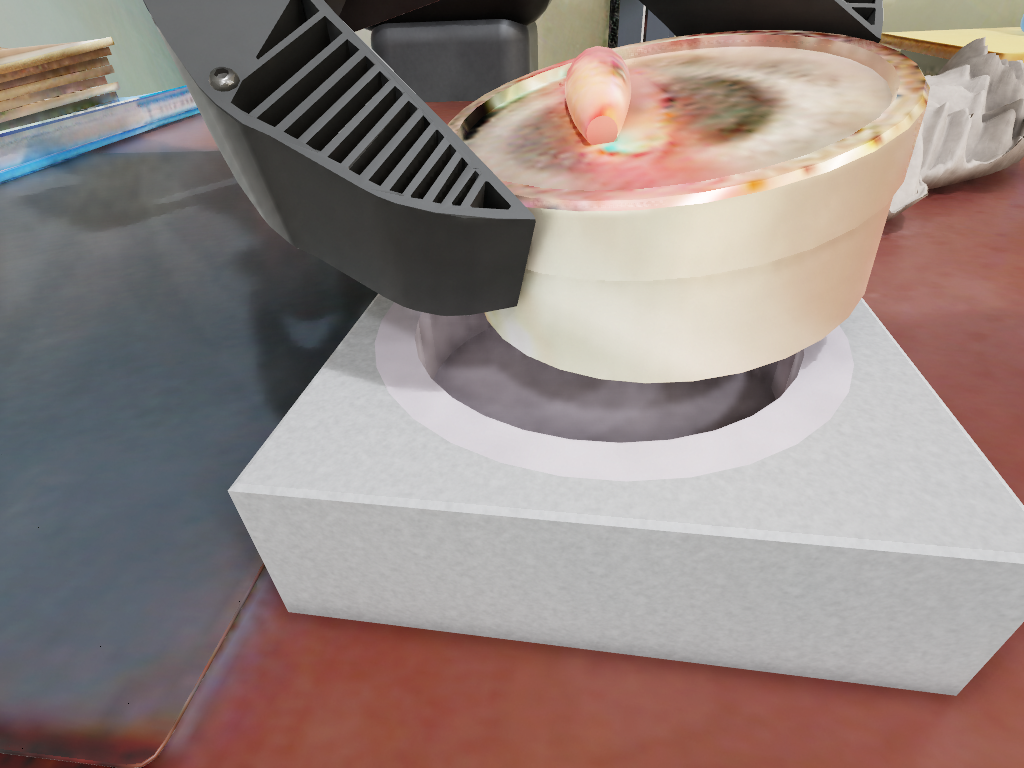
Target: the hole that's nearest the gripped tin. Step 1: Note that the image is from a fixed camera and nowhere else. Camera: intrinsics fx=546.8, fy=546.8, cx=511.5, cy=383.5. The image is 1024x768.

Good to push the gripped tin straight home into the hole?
No. Tilt the gripped tin's top 7° right and 8° away from the camera, pivoting on its leading end. Move the gripped tin 10.6 mm left and 10.2 mm toward the camera. Then push it straight in.
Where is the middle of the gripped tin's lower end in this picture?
(656, 261)
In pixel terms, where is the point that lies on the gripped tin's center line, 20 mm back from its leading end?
(655, 168)
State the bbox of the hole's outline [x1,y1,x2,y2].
[417, 247, 802, 441]
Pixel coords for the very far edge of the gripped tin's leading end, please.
(656, 182)
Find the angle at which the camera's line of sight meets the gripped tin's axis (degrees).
58°
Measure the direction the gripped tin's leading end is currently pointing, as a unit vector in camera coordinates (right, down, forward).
[0.19, 0.72, 0.67]
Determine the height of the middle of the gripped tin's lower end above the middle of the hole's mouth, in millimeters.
8.9 mm
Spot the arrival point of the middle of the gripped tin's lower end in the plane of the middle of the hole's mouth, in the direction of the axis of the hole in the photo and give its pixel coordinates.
(652, 298)
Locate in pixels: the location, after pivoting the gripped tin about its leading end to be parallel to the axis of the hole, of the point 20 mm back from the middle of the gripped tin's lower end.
(668, 162)
